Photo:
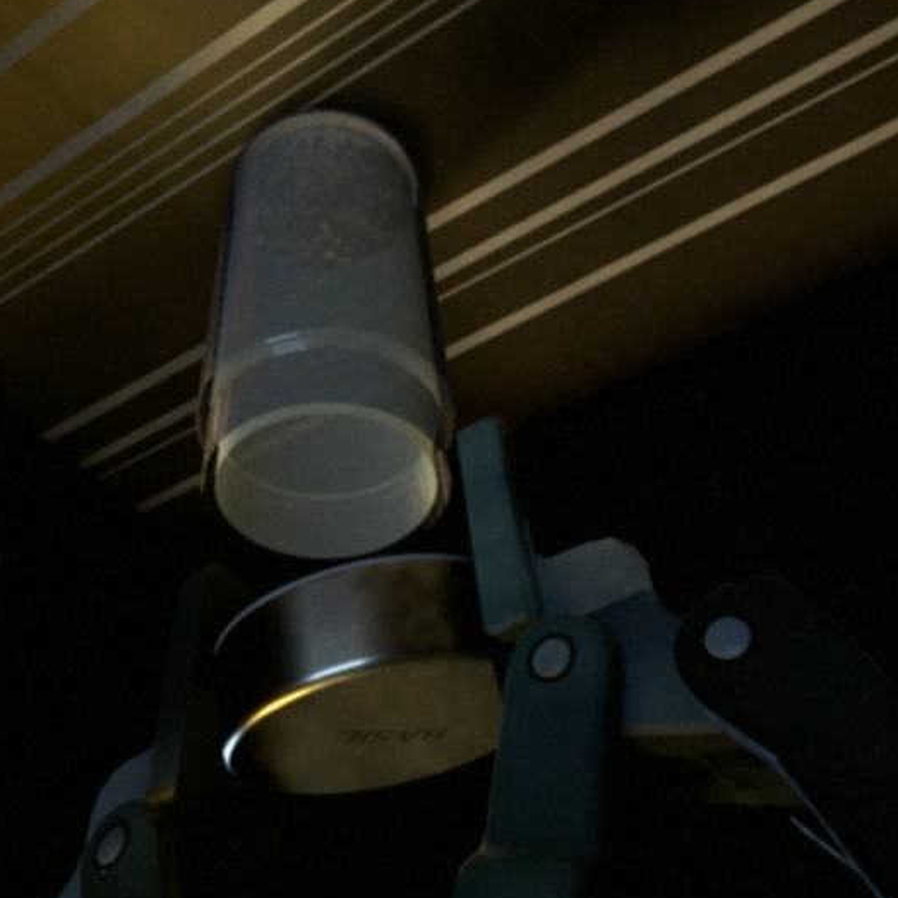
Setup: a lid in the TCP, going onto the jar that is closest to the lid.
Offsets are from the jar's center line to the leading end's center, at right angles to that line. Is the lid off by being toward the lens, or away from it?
Away from the lens, 2.9 mm.
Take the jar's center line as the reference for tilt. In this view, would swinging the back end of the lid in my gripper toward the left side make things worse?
No
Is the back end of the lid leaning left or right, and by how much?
Right, 9°
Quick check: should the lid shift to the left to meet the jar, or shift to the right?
It should shift to the left.
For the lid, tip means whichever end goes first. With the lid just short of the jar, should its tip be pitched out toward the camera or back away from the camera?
Back away from the camera
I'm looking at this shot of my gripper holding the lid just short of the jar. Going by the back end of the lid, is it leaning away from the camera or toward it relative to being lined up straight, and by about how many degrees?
Away from the camera, 8°
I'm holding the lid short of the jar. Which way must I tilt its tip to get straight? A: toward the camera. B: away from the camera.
B
